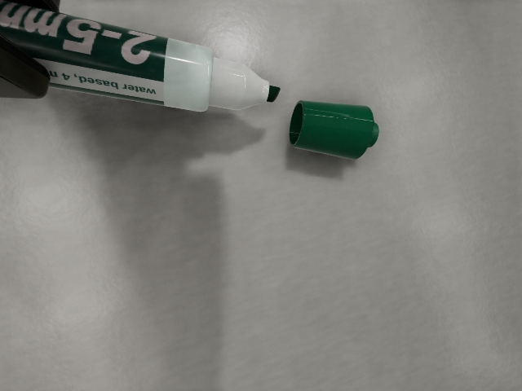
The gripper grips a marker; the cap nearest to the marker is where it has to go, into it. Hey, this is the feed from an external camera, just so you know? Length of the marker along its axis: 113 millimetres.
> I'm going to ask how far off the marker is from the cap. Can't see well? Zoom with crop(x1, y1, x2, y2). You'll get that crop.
crop(160, 0, 360, 200)
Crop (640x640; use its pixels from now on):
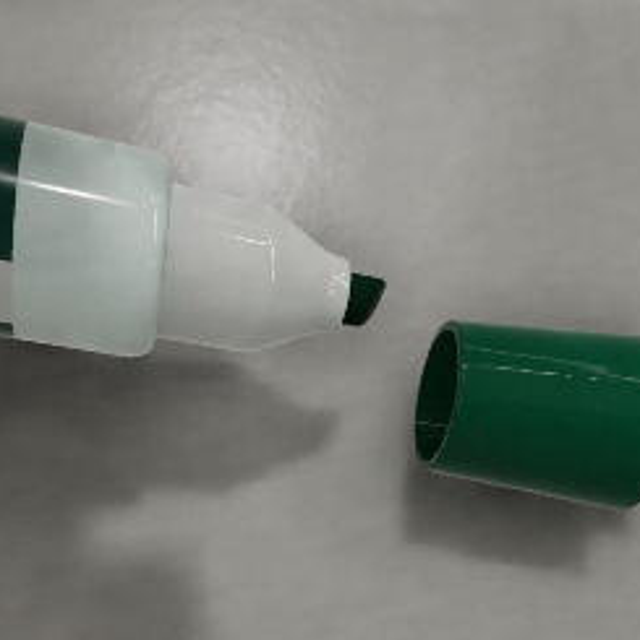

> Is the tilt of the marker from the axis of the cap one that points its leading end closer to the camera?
no

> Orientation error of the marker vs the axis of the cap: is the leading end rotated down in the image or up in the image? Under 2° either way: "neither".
neither

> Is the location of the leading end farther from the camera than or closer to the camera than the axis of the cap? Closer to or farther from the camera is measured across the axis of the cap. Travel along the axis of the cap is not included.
closer

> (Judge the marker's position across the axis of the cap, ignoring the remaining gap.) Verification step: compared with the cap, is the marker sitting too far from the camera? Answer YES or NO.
NO

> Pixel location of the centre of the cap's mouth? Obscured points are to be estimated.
[435, 396]

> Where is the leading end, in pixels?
[385, 299]

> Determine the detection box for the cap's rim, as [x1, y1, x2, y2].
[416, 329, 458, 460]

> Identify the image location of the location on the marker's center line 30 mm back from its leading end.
[64, 236]

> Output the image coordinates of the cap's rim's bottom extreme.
[424, 460]

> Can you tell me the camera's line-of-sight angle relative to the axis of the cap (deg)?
73.9°

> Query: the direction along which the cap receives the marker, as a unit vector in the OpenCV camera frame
[0.98, 0.09, 0.19]

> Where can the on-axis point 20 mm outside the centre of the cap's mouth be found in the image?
[245, 368]

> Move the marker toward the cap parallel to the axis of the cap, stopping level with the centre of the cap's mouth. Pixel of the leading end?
[458, 311]
